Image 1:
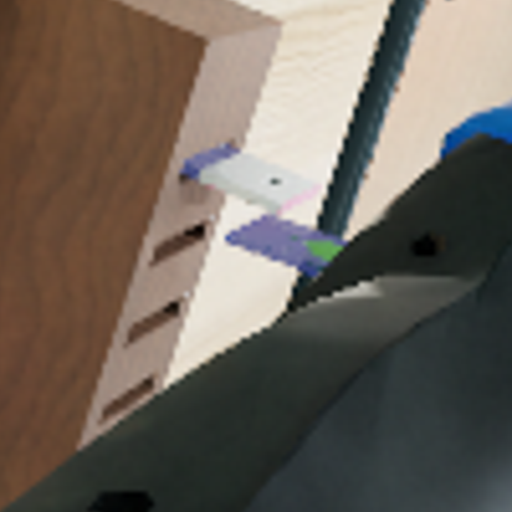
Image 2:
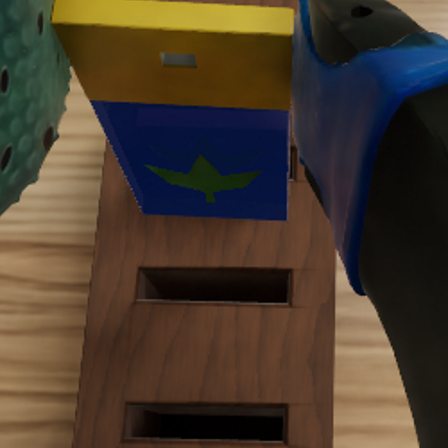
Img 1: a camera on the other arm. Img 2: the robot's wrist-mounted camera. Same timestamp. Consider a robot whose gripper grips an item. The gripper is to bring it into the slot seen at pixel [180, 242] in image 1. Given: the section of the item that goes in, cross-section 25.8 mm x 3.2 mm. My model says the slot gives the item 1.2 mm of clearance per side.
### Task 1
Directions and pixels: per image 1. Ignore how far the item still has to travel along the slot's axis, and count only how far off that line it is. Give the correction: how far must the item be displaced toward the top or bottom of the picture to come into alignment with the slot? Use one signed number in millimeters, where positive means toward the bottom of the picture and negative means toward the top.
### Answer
+11 mm
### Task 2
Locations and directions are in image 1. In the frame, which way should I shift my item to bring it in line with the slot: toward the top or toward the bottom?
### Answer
bottom
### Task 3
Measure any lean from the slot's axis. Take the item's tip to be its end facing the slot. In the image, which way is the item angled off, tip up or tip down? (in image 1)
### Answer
Tip down
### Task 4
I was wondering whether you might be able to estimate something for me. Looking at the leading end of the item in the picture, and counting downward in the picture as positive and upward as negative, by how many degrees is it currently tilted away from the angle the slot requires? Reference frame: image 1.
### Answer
+3°
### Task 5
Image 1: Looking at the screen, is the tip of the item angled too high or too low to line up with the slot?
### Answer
Too low
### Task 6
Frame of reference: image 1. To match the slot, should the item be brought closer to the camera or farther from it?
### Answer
Farther
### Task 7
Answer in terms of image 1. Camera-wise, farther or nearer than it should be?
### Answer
Nearer
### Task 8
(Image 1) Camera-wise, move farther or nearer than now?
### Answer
Farther
